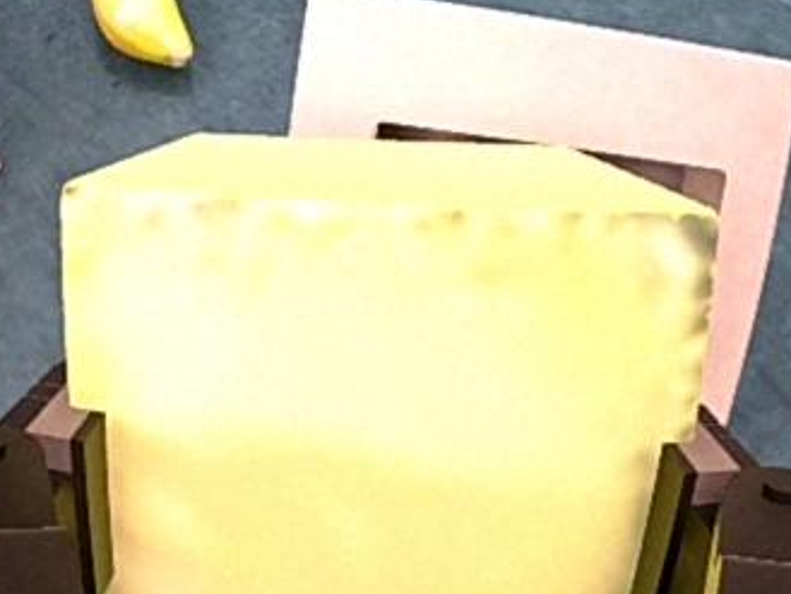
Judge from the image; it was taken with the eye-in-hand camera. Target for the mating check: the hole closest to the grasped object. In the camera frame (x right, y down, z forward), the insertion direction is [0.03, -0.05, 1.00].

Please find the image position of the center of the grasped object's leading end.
(373, 322)
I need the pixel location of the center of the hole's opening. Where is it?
(525, 321)
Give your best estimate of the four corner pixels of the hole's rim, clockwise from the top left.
(374, 118), (728, 169), (652, 487), (325, 452)
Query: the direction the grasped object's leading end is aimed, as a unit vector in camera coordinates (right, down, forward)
[-0.03, -0.03, 1.00]
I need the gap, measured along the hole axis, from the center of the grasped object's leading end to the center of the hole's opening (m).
0.0087 m
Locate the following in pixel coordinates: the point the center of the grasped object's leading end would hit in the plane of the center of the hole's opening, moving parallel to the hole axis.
(376, 308)
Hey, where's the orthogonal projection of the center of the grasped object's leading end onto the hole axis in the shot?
(531, 336)
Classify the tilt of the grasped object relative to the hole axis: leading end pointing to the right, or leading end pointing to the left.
Left
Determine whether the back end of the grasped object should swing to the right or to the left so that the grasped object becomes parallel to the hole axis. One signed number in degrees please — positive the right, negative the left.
-3
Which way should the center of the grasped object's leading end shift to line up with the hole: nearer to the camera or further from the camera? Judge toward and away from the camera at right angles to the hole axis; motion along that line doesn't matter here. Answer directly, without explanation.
Further
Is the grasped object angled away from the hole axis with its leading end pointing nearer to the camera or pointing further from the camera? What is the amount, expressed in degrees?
Further, 1°
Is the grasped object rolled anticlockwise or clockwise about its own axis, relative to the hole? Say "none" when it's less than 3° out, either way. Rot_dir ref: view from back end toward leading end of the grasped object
Anticlockwise
